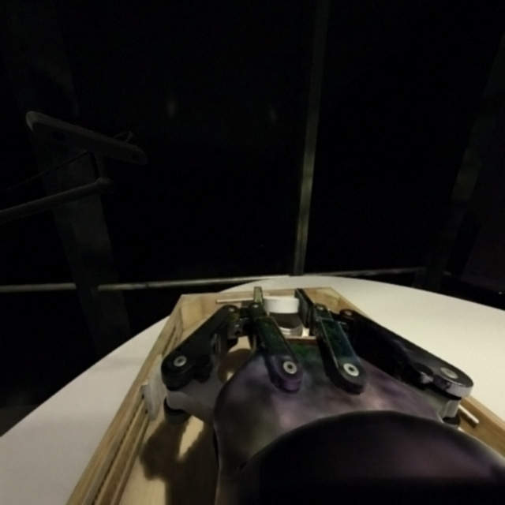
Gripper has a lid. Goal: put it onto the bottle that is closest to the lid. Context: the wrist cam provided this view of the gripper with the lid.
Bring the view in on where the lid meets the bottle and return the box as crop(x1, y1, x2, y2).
crop(220, 260, 320, 360)
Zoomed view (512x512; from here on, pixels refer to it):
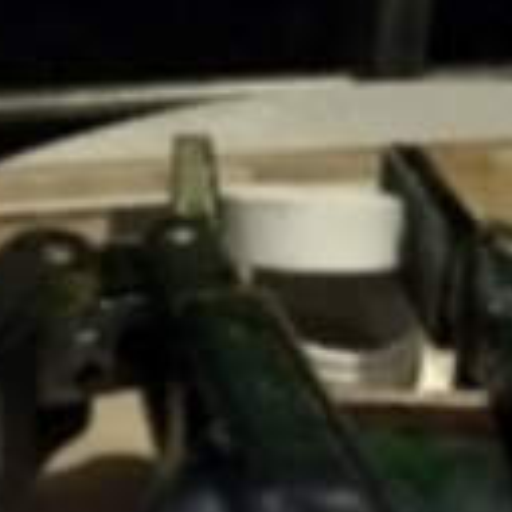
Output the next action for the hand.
Tilt the lid's tail end 6 deg to the right and 27 deg nearer to the camera, pivoting on its bottom. Move the lid 0.0072 m to the right and 0.0049 m further from the camera. Then slide it straight on.
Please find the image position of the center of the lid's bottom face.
(300, 254)
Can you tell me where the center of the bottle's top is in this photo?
(333, 293)
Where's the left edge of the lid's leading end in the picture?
(199, 248)
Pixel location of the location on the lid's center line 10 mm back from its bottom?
(299, 200)
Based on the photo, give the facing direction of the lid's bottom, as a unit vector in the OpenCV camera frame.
[-0.03, 0.98, -0.21]
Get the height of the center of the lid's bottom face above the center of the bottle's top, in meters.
0.0112 m
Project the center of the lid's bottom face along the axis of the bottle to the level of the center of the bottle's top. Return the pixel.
(296, 302)
